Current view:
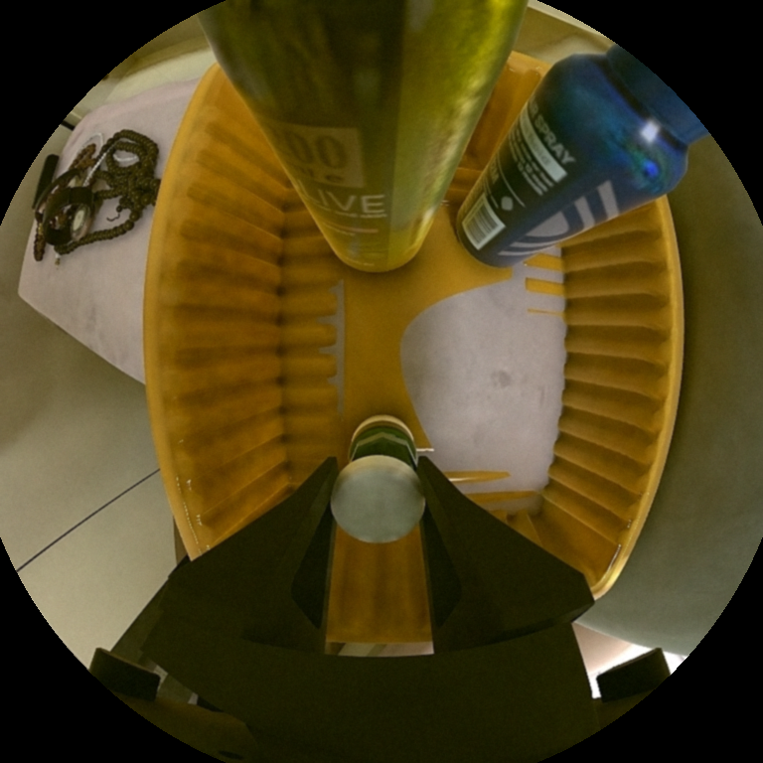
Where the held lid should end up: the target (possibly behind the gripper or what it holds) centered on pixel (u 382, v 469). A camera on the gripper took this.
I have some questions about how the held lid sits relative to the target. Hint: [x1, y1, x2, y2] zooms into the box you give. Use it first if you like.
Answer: [290, 400, 440, 550]
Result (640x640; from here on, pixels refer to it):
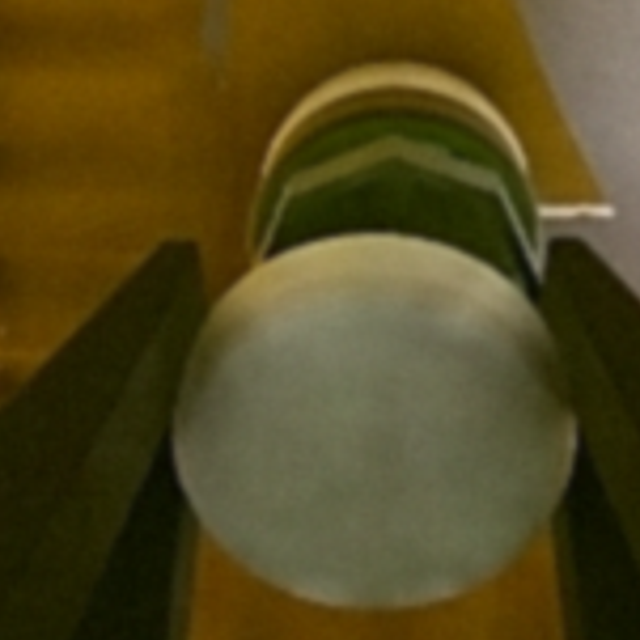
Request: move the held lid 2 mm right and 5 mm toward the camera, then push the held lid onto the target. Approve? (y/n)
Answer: Yes. It's already straight, so go ahead.
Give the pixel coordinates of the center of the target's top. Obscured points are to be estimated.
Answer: (395, 294)
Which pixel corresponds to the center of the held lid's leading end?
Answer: (374, 405)
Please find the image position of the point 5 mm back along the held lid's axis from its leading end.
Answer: (374, 435)
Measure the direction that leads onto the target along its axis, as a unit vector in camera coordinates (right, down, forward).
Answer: [0.00, -0.13, 0.99]
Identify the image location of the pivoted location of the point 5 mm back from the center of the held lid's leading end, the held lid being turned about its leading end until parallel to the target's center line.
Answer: (374, 436)
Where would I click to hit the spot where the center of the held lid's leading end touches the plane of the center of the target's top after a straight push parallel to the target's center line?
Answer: (376, 345)
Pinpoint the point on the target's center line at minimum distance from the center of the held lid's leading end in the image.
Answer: (396, 351)
